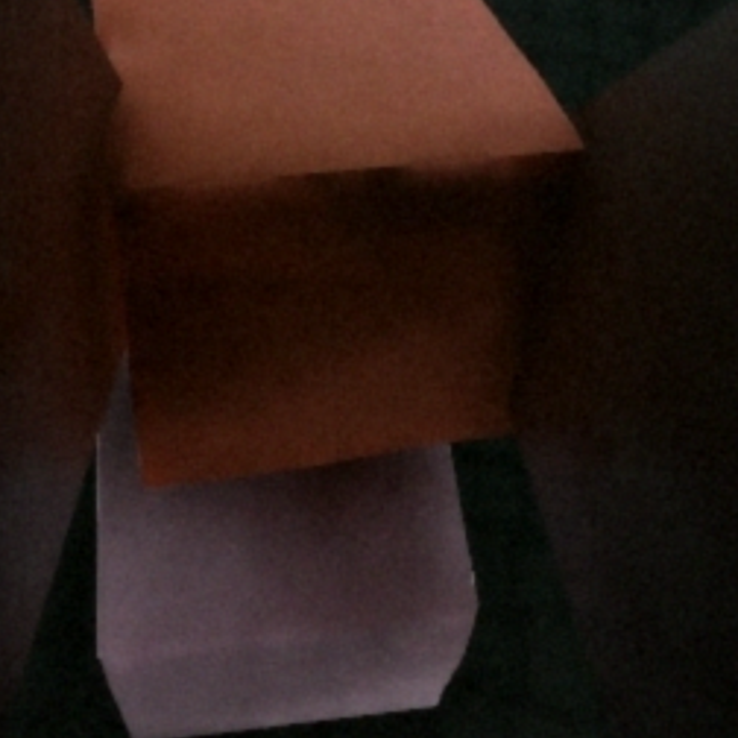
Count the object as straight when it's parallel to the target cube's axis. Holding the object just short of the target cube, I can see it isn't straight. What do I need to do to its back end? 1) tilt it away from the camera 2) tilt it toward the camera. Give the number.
2
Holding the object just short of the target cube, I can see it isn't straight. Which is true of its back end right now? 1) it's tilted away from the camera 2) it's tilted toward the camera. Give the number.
1
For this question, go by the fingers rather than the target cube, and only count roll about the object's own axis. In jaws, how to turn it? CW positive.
+12°
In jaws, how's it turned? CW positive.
-12°
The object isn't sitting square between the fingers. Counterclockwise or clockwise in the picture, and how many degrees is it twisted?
Counterclockwise, 12°
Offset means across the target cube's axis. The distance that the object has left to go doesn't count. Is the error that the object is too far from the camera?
Yes
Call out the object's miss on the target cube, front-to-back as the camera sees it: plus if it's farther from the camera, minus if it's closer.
+12.5 mm
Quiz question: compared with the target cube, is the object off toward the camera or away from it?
Away from it
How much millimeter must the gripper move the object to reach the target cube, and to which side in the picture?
2.2 mm to the left
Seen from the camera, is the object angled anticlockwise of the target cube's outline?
Yes
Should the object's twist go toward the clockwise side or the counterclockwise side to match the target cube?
clockwise
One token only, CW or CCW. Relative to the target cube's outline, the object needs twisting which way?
CW
